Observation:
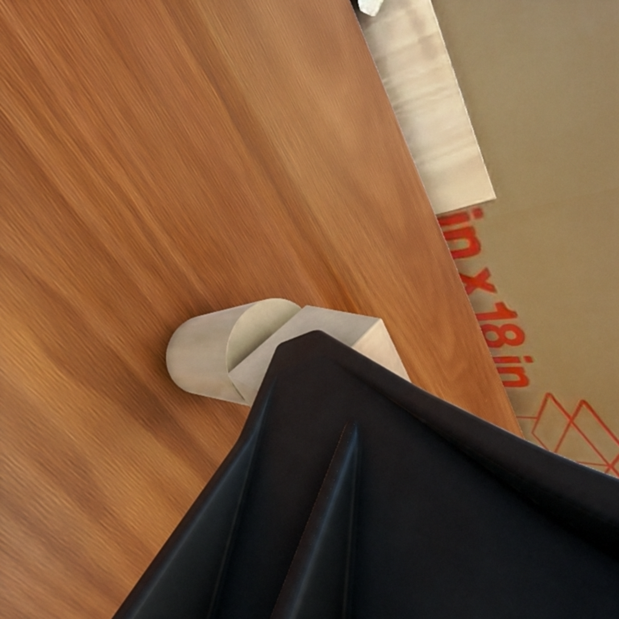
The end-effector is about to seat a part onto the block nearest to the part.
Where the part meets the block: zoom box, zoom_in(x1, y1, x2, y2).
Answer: zoom_in(160, 270, 410, 520)
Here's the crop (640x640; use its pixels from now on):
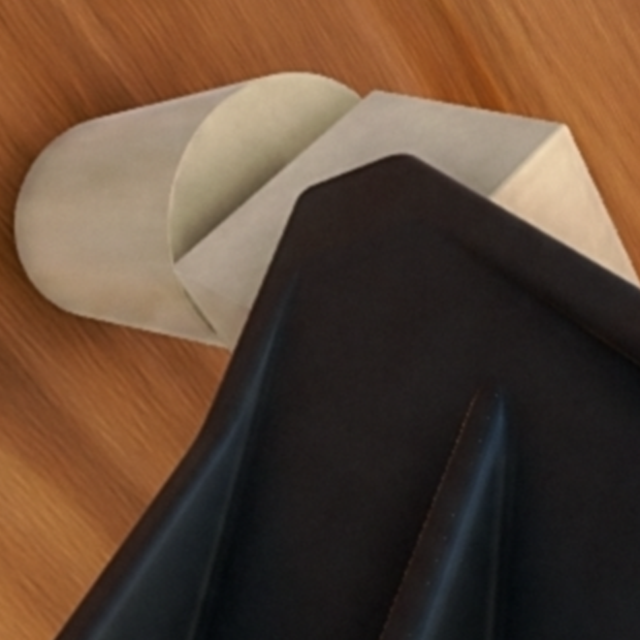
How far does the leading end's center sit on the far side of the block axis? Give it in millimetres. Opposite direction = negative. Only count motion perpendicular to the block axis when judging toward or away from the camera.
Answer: 2.4
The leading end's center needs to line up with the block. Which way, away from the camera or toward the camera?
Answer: toward
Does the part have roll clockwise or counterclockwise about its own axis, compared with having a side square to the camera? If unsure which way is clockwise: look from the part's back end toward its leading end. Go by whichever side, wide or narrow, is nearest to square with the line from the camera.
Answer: clockwise
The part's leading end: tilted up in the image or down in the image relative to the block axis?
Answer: up
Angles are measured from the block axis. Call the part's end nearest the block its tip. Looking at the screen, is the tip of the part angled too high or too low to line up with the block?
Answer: Too high
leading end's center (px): [342, 279]
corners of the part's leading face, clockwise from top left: [167, 267], [373, 85], [484, 289], [312, 470]
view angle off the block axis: 36 deg
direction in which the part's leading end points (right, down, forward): [-0.60, -0.13, 0.79]
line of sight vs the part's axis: 38 deg
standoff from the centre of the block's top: 7.5 mm
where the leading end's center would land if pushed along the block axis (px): [302, 268]
